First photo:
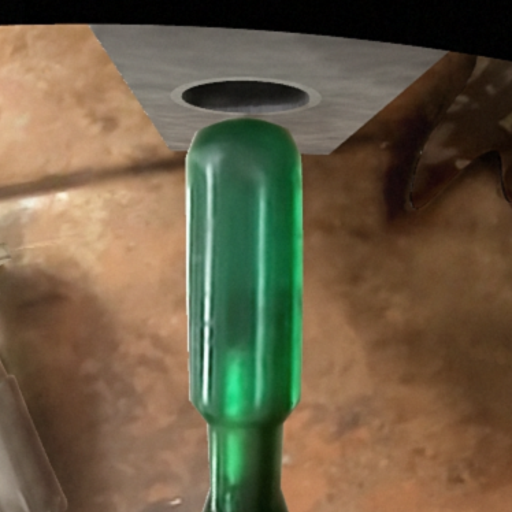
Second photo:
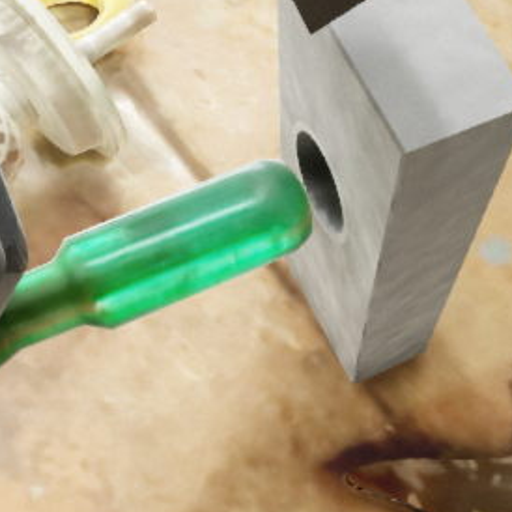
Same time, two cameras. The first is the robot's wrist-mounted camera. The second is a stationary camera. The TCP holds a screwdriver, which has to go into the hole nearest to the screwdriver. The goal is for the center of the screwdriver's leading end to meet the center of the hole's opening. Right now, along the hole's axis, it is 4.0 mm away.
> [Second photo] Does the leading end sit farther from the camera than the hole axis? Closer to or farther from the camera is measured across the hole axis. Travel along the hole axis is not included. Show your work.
The second photo: leading end at (303, 195), hole at (319, 184)
The first photo: leading end at (243, 120), hole at (245, 98)
Let g be the gap along the axis, d the offset away from the second photo's camera, and s the offset downward in the second photo
s ≈ 1.0 mm
In the second photo it looks 4.6 mm out along the axis: 0.96 g + 0.28 d = 4.6
In the first photo it looks -0.5 mm across the axis (right is positive): -0.54 d + 0.84 s = -0.5
Solving: g = 4.1 mm, d = 2.5 mm
Answer: Yes
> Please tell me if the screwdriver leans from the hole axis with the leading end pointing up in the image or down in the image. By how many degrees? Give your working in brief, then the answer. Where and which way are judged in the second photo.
Leading end at (303, 195)
50 mm back along its center line: (117, 271)
If it were straight, that would be at (116, 269)
The difference has a component of 2.6 px down in the image
At about 4.46 px/mm, that's 2.6 / 4.46 = 0.6 mm
Its tail end leans asin(0.6 / 50) = 1° that way, so its leading end points up in the image
Answer: 1 deg up
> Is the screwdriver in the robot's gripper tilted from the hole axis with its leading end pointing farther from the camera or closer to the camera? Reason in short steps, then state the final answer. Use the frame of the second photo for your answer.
If it were straight, the screwdriver would be seen about 75° from end-on
It's seen about 73° from end-on
Its tail end leans 75 - 73 = 2° closer to the camera, so its leading end points farther from the camera
Answer: Farther
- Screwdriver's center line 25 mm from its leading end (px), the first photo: (244, 241)
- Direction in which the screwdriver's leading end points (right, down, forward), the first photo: [0.00, -1.00, 0.06]
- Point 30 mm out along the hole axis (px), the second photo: (208, 228)
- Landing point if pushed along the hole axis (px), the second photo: (318, 189)
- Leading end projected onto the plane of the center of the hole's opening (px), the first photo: (243, 101)
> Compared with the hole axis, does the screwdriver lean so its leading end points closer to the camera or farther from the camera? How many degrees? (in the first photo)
1 deg farther
